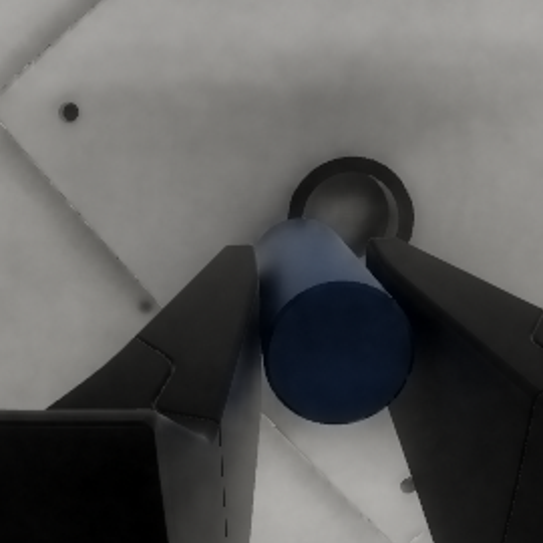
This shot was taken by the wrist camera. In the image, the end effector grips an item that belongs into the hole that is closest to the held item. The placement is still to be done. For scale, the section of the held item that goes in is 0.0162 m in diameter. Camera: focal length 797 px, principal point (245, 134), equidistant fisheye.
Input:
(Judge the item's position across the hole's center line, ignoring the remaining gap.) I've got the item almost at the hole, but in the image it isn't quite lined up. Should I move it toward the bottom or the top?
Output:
top
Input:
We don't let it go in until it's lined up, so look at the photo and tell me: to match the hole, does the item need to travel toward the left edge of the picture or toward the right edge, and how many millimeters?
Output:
Toward the right edge, 9 mm
